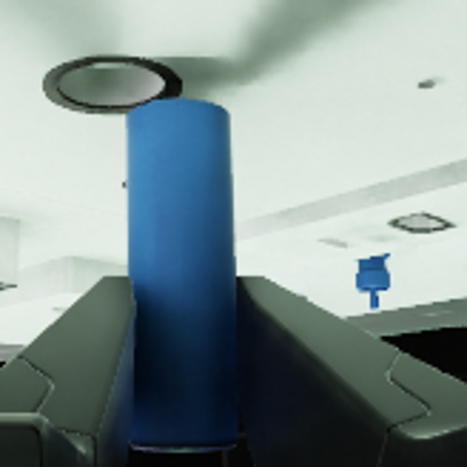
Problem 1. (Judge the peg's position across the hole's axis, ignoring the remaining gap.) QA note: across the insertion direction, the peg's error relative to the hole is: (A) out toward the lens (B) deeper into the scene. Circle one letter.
A
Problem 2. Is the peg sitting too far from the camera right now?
No
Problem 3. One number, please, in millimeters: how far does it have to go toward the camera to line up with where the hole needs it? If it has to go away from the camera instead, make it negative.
-2.7 mm
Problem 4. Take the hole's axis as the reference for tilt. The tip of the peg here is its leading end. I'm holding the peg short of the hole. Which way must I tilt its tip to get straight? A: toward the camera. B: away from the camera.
B
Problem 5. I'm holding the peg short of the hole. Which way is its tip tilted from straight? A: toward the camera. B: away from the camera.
A
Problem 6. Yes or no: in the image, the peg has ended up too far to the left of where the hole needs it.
No
